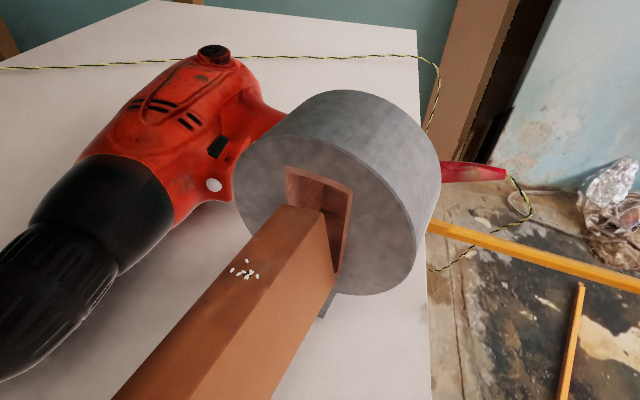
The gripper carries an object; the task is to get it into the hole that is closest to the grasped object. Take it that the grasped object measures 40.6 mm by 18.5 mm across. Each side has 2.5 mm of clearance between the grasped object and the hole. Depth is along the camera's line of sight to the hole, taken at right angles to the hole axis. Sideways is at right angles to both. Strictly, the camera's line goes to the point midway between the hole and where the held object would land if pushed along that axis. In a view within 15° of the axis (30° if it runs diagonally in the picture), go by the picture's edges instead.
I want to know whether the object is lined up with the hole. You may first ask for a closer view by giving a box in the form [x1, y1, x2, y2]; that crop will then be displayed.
[140, 100, 440, 400]
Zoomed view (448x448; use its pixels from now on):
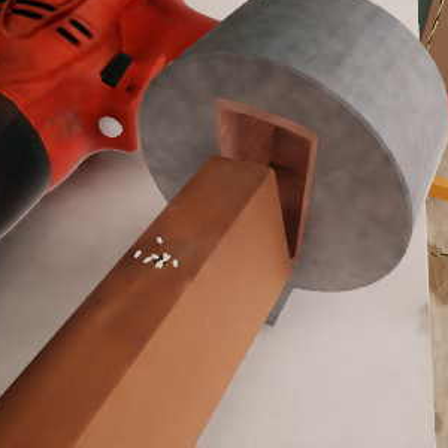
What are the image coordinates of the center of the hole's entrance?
(260, 189)
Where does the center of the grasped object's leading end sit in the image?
(253, 217)
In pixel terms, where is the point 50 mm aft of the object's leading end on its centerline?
(139, 383)
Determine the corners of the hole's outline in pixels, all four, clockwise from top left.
(221, 105), (312, 137), (294, 259), (222, 228)
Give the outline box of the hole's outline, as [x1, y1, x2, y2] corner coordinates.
[221, 105, 312, 259]
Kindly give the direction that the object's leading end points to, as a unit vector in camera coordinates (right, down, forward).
[0.45, -0.59, 0.67]
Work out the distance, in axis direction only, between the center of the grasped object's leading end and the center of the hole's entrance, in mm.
2 mm
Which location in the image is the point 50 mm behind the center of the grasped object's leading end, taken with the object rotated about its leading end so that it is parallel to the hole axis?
(138, 382)
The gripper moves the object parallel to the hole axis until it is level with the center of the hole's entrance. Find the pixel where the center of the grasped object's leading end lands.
(256, 212)
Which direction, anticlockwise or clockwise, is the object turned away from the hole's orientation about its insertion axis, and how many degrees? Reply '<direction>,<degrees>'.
anticlockwise,12
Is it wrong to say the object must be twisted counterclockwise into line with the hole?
Yes
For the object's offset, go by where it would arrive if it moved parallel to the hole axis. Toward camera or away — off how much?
9 mm away from the camera.
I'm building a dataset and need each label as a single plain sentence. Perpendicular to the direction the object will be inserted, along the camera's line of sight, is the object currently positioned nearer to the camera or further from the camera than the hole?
It is positioned further from the camera.
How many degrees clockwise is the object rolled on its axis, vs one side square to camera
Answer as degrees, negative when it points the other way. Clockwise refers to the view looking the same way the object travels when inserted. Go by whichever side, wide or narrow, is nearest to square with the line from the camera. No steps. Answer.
-32
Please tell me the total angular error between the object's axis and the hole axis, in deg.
1°
